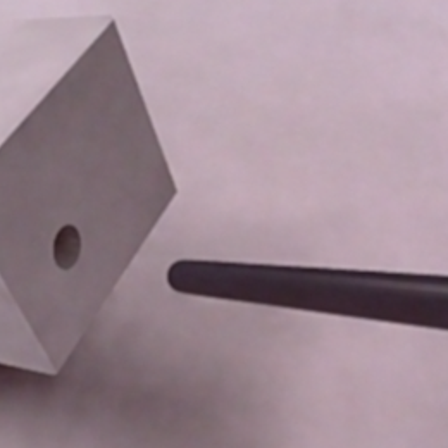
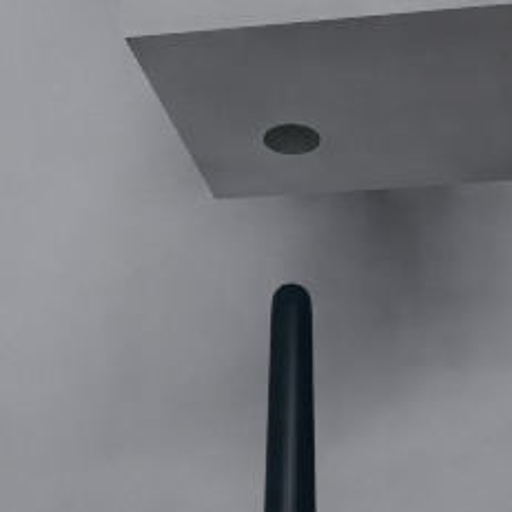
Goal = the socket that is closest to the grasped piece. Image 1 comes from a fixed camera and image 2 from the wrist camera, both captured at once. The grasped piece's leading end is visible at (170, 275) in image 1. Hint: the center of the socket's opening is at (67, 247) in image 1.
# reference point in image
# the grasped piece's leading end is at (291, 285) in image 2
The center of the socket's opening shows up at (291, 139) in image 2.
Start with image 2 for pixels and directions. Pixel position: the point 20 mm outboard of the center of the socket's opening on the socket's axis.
(291, 314)
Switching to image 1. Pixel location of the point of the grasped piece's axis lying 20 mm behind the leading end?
(315, 289)
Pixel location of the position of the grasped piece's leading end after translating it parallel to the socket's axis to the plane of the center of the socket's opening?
(72, 262)
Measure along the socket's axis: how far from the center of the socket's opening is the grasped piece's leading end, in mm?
16 mm
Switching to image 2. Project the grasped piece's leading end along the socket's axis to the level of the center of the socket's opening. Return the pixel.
(291, 151)
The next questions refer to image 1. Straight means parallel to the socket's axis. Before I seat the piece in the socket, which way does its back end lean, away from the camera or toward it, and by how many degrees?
Toward the camera, by 2 degrees.
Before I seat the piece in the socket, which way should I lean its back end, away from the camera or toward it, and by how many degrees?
Away from the camera, by 2 degrees.
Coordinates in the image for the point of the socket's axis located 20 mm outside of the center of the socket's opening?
(194, 263)
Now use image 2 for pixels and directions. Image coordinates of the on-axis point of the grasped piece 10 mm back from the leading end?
(291, 372)
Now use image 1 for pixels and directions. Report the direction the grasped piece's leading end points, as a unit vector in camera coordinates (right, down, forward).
[-0.84, -0.07, 0.54]
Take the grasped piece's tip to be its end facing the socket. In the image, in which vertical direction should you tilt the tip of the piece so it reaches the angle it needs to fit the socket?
Up
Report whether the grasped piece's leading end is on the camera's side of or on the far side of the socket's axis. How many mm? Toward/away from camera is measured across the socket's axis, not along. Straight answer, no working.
2 mm to the far side
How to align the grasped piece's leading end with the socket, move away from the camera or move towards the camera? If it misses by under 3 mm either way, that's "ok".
ok
